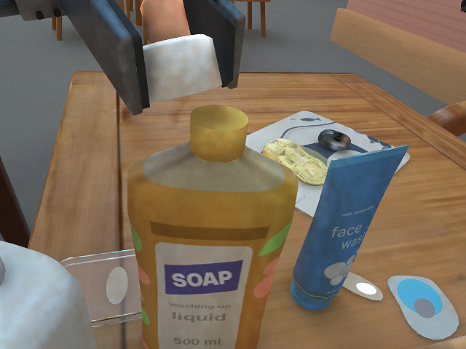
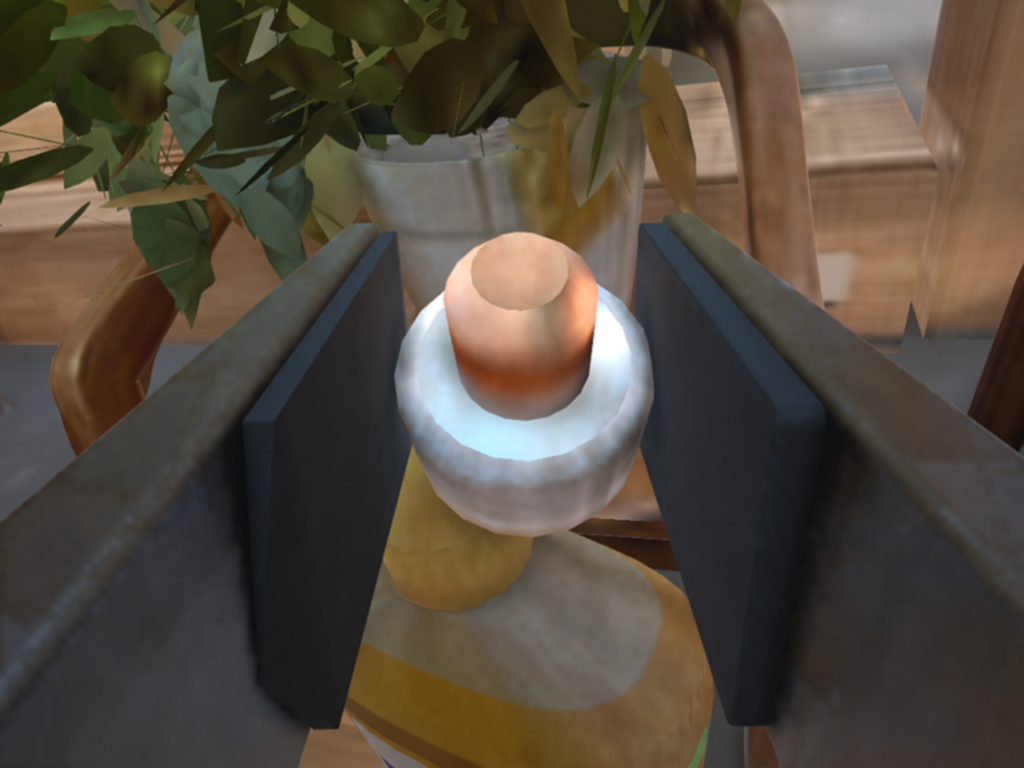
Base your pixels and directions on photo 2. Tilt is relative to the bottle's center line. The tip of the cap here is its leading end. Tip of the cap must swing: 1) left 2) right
2

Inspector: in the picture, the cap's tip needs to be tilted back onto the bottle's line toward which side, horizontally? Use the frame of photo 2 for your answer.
Right

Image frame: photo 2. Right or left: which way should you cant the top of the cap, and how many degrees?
Left, 2 degrees

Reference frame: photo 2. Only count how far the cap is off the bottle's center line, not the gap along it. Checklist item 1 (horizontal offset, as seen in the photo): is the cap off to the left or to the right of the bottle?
Right

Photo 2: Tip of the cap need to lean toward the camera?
Yes

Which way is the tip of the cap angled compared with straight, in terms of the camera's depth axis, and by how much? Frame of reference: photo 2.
Away from the camera, 24°

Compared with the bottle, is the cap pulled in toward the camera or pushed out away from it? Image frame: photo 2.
Pulled in

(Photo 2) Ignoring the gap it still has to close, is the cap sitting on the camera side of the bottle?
Yes

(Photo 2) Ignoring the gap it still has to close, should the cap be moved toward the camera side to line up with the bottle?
No
